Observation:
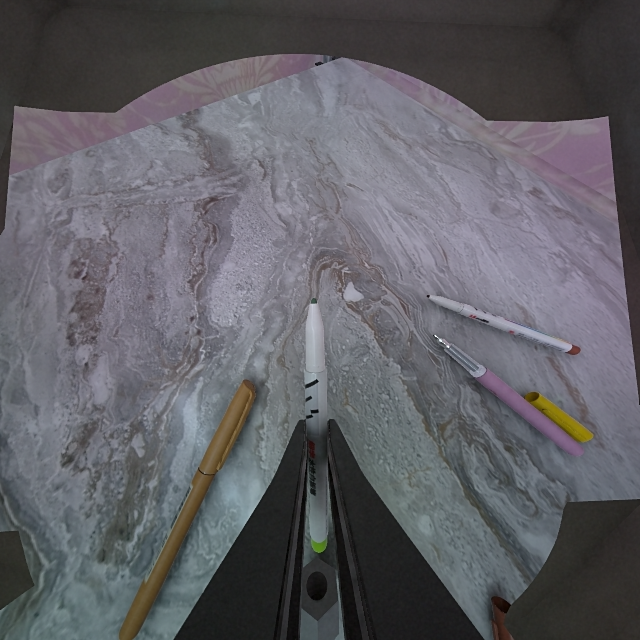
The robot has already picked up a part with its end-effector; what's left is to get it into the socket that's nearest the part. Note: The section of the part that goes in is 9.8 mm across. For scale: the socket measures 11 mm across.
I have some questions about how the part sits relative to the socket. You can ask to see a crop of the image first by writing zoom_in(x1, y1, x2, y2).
zoom_in(240, 440, 440, 640)
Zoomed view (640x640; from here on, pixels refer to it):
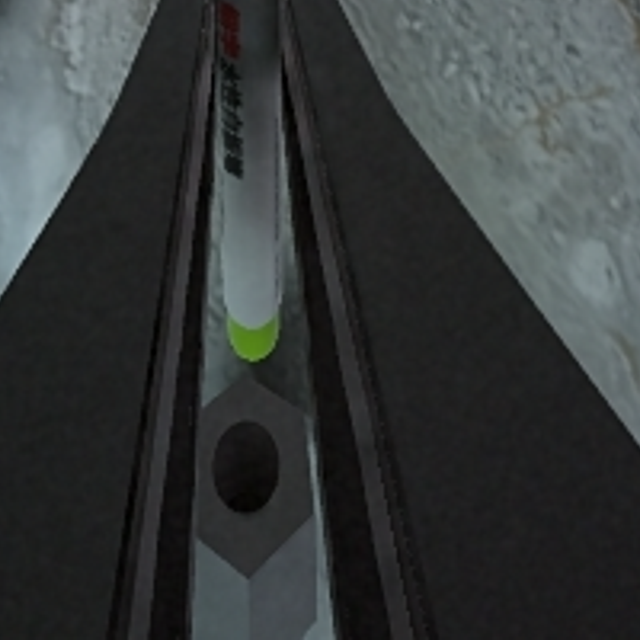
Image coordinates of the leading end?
[253, 326]
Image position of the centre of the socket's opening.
[246, 464]
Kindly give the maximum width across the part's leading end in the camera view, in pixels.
68 px
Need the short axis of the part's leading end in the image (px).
51 px
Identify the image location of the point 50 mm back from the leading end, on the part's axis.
[248, 72]
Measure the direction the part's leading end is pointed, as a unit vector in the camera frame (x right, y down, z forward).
[0.02, 0.99, 0.17]
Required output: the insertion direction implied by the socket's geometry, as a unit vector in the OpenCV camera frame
[0.01, 1.00, -0.04]
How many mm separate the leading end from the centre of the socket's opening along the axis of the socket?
18.3 mm
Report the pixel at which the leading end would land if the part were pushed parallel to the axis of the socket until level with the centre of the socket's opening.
[255, 441]
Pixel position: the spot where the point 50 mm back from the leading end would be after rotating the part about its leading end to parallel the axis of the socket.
[250, 21]
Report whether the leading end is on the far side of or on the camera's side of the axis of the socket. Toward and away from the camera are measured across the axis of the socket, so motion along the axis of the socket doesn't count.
far side
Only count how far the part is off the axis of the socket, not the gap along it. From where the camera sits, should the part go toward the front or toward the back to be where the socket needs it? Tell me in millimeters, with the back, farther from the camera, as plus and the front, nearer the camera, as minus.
-2.7 mm
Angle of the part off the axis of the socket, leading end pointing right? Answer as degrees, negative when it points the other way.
1
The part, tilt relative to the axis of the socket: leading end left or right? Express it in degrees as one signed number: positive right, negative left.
1
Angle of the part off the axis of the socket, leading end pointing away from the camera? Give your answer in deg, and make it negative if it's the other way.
12
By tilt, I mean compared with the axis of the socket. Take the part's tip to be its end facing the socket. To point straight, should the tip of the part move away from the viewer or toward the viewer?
toward
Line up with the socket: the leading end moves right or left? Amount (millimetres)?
left, 1.5 mm
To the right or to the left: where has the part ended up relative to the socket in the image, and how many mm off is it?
To the right, 1.5 mm
